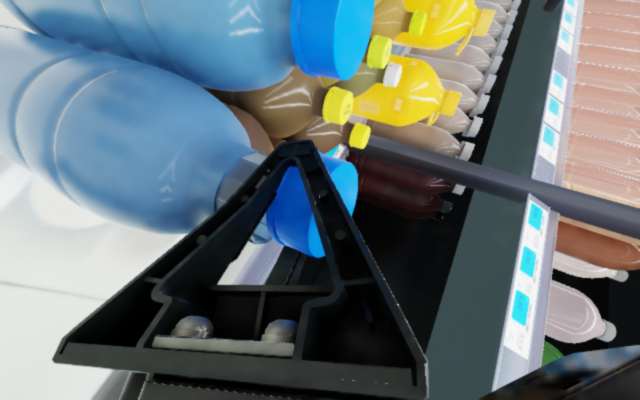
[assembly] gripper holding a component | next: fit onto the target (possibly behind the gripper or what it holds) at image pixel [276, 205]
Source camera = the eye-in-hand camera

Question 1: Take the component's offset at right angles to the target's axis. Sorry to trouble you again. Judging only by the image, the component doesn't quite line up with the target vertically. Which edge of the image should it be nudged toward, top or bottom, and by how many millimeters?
Bottom, 7.0 mm

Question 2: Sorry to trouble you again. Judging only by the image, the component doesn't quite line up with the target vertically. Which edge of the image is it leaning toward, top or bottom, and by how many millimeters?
Top, 7.0 mm

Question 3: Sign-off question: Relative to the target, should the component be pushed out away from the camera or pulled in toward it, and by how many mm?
In toward the camera, 6.9 mm

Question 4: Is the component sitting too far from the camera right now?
Yes

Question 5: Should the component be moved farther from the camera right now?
No

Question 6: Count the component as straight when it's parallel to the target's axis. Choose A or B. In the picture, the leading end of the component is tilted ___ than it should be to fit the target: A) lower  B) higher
A

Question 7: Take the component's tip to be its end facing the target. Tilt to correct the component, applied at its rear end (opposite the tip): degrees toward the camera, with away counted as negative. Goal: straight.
-7.2°
